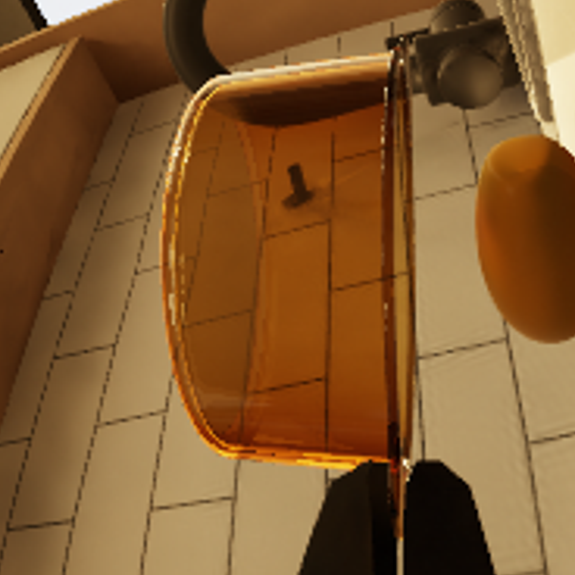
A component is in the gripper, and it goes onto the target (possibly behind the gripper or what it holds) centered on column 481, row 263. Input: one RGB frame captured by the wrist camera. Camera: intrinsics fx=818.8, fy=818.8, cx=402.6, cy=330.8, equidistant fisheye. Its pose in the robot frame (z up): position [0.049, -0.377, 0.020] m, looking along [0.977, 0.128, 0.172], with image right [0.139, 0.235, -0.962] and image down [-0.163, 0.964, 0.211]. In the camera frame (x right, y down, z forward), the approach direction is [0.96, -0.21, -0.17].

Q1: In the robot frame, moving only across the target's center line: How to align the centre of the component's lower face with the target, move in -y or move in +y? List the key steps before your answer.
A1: Move down in the image ≈ 3.2 mm, along [-0.06, 1.00, 0.00]
Move away from the camera ≈ 1.8 mm, along [1.00, 0.06, 0.00]
y: 3.2 × 1.0 + 1.8 × 0.06 = 3.3 mm
Answer: +y

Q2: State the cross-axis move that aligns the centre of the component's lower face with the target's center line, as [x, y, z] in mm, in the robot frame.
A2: [1.6, 3.3, 0.0]

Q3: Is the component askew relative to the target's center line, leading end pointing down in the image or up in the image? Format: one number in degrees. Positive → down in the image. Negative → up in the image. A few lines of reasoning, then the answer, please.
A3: Leading end at (407, 263)
30 mm back along its center line: (259, 265)
If it were straight, that would be at (267, 296)
The difference has a component of 31.4 px up in the image
At about 4.88 px/mm, that's 31.4 / 4.88 = 6.4 mm
Its rear end leans asin(6.4 / 30) = 12° that way, so its leading end points down in the image
Answer: 12

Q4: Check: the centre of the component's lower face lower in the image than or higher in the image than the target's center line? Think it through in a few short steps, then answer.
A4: Leading end at (407, 263), target at (481, 263)
Gap along the axis ≈ 14.2 mm
Pushed straight on, it lands at (477, 247)
Its miss has a component of 16.2 px up in the image
Scale that way ≈ 5.06 px/mm
Offset = 16.2 / 5.06 = 3.2 mm
Answer: higher

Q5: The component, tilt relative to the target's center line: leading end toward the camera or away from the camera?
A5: away

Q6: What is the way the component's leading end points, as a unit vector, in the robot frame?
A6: [0.09, 0.22, -0.97]
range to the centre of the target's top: 16.3 cm
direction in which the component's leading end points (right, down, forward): [1.00, -0.01, -0.05]
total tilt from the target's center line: 14°
